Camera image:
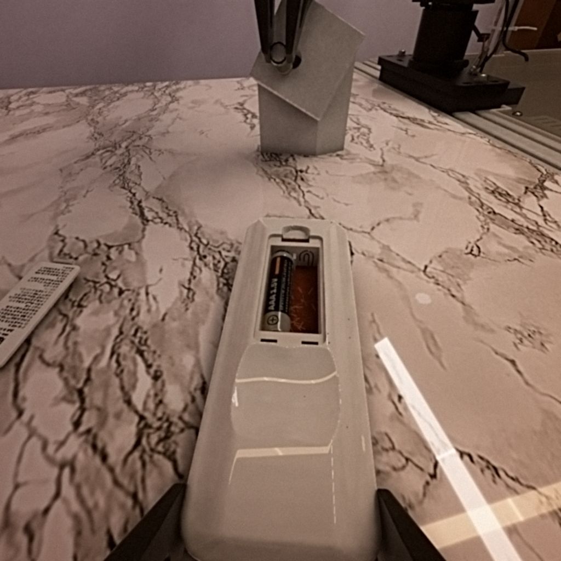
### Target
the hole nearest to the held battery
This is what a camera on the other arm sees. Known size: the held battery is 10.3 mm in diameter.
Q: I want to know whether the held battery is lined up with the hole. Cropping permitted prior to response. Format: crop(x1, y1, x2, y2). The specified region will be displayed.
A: crop(240, 20, 340, 120)
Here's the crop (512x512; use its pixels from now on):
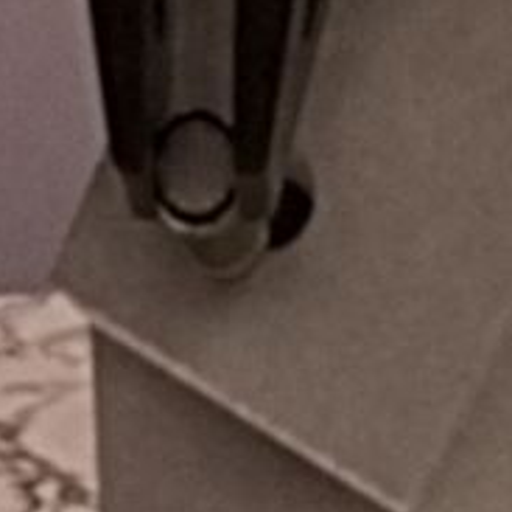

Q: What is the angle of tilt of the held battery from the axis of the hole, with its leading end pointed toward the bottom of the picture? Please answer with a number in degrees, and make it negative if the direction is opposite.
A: 0

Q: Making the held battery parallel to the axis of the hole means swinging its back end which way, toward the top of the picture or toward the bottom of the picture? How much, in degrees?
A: 0 degrees

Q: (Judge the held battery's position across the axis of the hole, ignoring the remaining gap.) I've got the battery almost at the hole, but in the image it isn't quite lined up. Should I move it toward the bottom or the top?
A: top

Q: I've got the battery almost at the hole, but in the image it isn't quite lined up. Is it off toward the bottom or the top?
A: bottom

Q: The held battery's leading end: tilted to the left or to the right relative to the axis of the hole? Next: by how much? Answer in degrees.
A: Right, 1 degree

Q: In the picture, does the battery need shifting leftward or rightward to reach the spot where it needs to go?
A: It needs shifting rightward.
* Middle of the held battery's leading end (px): (228, 237)
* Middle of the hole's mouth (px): (267, 193)
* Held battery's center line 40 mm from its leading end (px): (198, 171)
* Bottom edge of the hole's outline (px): (267, 250)
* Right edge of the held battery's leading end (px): (269, 236)
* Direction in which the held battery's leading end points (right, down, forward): [0.09, -0.42, 0.90]
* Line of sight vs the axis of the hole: 9 degrees

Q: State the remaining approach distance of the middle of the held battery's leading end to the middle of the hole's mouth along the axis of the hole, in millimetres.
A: Can't tell exactly when looking along the axis: roughly 0 to 20 mm. A side view would help.
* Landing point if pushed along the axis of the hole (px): (229, 238)
